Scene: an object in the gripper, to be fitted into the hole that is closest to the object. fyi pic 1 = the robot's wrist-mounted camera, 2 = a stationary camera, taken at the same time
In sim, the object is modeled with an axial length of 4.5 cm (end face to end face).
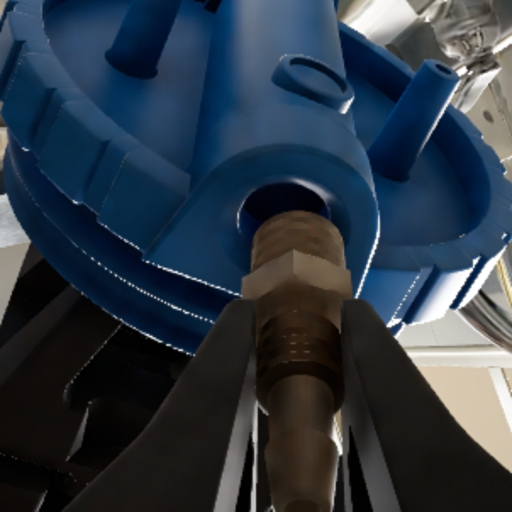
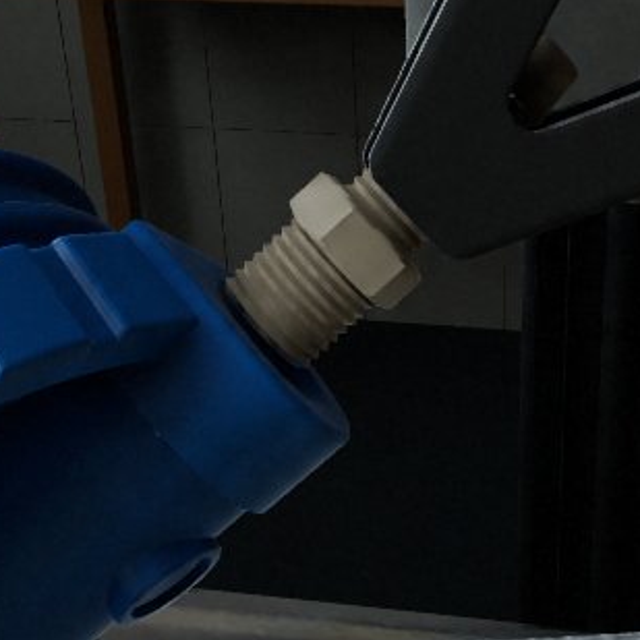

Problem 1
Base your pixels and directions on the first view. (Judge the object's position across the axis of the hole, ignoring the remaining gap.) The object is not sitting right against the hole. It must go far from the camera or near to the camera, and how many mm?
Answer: Near to the camera, by 2 mm.
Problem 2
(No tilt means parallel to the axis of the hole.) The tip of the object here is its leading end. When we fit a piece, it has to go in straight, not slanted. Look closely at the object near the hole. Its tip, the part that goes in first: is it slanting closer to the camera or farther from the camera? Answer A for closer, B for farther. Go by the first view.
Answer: A
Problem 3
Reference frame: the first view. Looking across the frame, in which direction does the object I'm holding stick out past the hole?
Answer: To the right.
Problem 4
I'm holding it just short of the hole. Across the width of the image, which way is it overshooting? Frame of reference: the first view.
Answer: To the right.
